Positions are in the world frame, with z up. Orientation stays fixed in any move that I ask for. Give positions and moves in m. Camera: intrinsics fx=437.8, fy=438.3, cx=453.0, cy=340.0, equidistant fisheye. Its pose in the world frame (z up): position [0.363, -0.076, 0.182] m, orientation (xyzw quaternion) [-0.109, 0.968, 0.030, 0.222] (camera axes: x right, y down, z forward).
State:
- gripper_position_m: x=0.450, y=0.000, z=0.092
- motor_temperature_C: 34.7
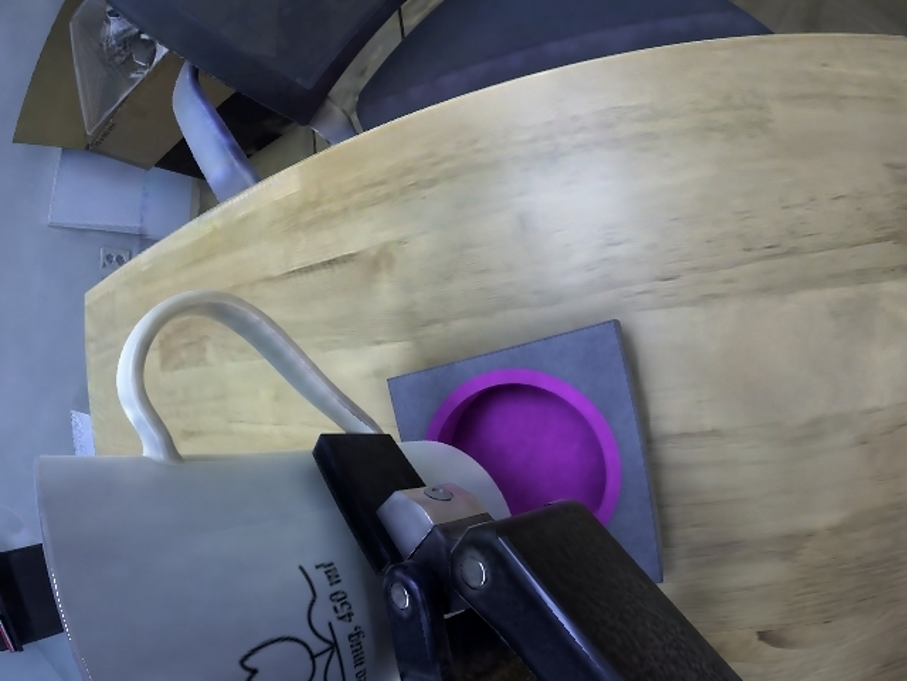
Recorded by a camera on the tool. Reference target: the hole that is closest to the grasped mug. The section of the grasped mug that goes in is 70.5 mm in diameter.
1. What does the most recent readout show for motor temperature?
34.7 C
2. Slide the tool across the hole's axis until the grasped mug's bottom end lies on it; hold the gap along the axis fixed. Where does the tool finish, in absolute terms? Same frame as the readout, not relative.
x=0.432, y=-0.023, z=0.092
